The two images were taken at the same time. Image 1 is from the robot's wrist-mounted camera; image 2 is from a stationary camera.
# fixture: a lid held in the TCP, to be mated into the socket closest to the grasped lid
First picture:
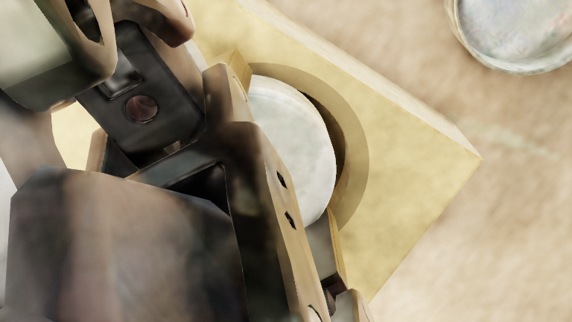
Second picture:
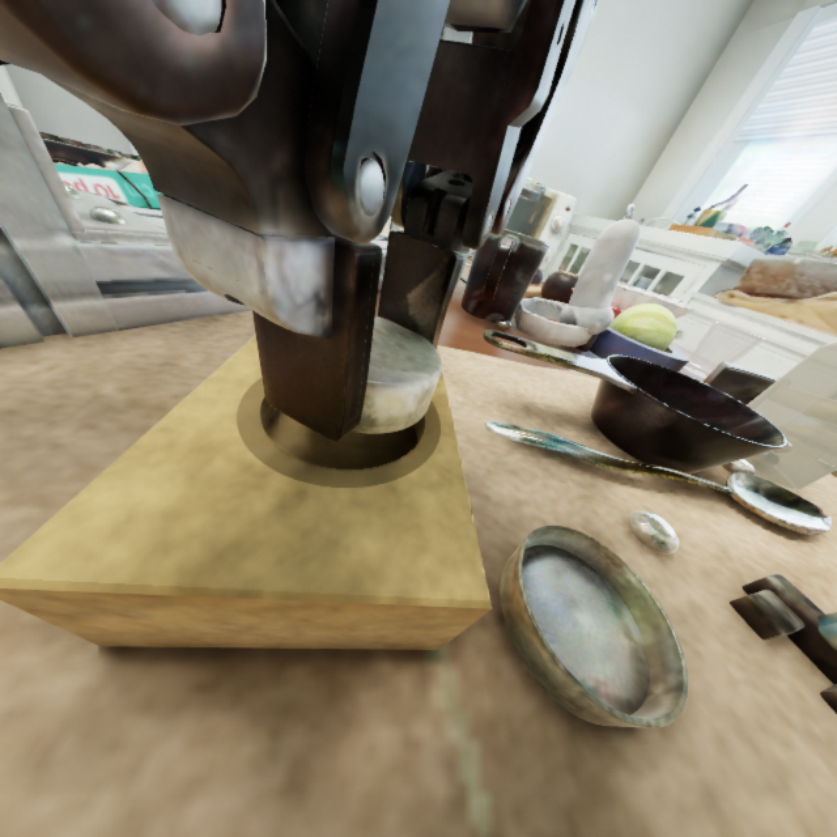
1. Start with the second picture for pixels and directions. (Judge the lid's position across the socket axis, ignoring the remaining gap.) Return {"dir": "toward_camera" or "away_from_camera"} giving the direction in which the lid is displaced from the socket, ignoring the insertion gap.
{"dir": "away_from_camera"}
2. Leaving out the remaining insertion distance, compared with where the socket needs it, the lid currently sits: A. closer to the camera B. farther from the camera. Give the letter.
B
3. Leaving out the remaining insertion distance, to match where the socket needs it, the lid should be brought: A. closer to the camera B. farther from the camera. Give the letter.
A
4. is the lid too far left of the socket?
no
